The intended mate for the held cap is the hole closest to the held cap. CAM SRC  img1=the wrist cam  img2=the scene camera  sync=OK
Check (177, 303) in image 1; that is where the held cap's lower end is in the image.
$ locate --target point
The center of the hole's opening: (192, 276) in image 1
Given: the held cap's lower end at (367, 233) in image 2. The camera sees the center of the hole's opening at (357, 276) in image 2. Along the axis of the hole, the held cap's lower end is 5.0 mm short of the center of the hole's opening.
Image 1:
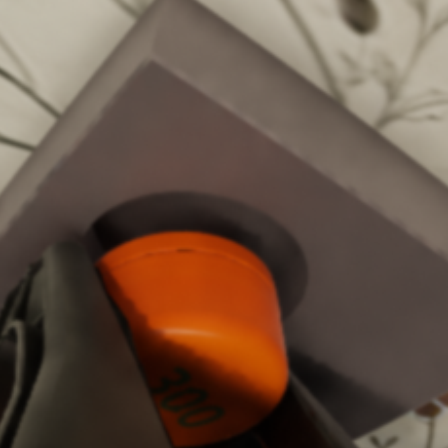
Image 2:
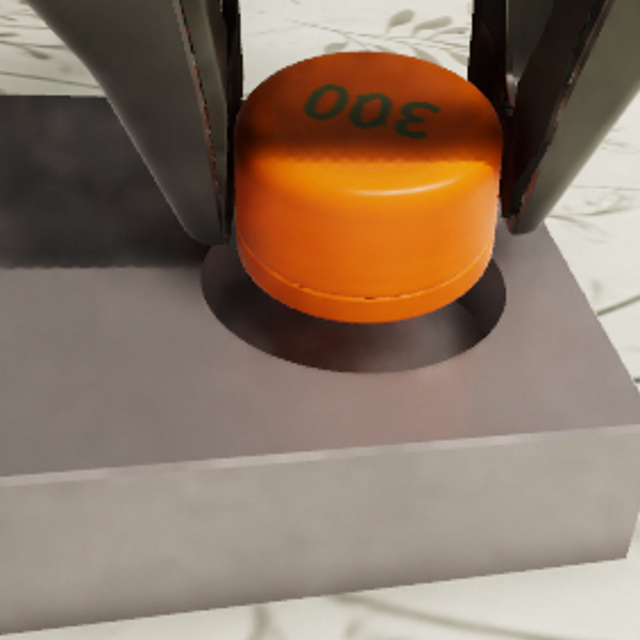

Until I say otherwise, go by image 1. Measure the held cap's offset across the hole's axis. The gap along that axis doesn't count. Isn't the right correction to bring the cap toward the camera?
Yes
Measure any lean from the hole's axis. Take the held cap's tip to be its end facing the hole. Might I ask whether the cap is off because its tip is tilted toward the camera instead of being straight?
No
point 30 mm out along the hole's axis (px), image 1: (170, 446)
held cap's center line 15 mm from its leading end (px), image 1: (182, 382)
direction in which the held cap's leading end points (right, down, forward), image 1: [-0.05, -0.62, 0.78]
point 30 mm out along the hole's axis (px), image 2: (382, 46)
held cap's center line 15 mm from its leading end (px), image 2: (371, 132)
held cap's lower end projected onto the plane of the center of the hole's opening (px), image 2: (363, 268)
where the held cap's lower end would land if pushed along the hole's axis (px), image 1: (180, 279)
